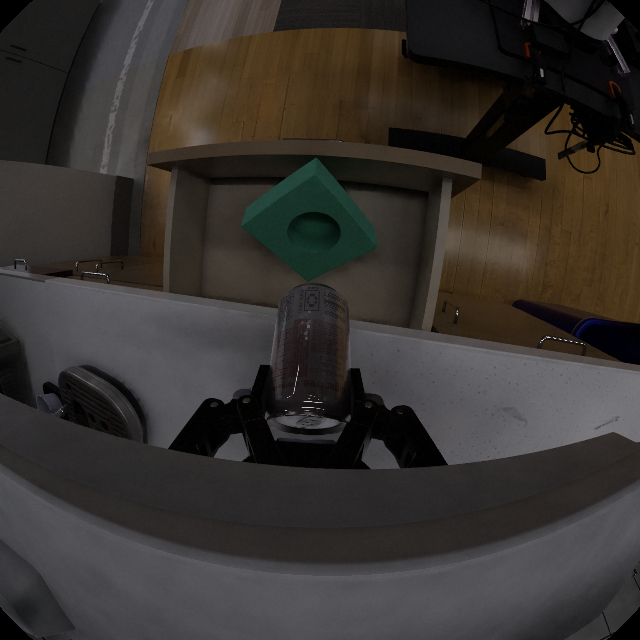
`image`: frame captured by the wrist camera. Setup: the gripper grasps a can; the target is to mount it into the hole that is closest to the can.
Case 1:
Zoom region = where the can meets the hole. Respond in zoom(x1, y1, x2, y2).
zoom(160, 80, 520, 440)
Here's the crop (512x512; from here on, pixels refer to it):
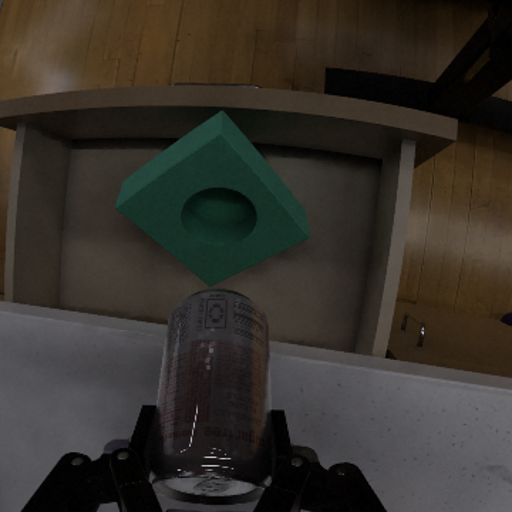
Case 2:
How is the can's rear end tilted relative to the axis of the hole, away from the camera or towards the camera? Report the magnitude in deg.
1 degree towards
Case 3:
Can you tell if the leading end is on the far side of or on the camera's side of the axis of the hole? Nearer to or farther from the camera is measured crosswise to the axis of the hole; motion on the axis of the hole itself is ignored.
camera's side
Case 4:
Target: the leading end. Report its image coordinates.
x=219, y=314
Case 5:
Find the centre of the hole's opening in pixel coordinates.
x=218, y=218
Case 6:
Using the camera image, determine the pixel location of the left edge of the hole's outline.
x=180, y=216
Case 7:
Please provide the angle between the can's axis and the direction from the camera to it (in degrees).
52
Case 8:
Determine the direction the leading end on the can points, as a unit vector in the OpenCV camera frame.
[0.03, -0.82, 0.57]
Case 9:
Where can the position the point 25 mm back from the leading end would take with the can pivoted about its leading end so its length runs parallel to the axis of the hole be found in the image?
x=217, y=350
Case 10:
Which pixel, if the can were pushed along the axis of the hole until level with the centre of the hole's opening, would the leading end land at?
x=223, y=203
